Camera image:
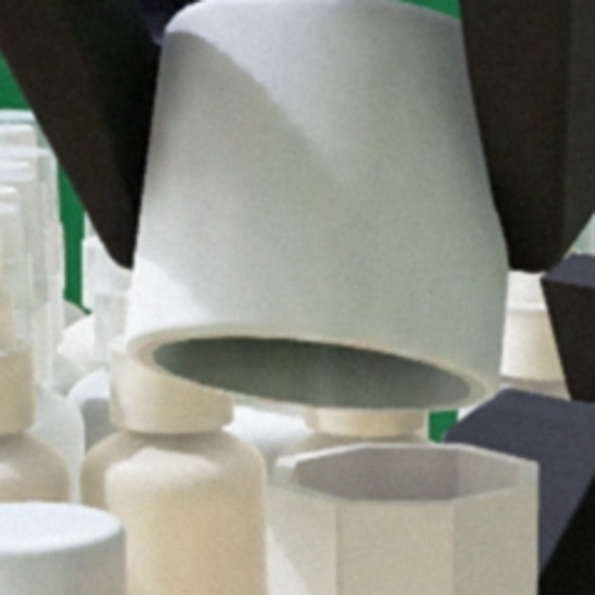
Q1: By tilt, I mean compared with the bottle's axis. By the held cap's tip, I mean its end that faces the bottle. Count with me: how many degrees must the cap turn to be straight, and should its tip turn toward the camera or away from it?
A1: 23.0 degrees, away from the camera.
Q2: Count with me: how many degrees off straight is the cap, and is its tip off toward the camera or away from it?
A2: 23.0 degrees, toward the camera.
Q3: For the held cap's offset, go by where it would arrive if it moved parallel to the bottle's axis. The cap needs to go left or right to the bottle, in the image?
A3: Right
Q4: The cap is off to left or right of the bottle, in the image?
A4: Left
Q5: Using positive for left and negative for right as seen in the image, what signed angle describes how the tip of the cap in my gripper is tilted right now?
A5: 5.6°
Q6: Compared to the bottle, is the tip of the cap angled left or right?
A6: Left.
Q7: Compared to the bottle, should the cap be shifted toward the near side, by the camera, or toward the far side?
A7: Toward the far side, 6.4 mm.
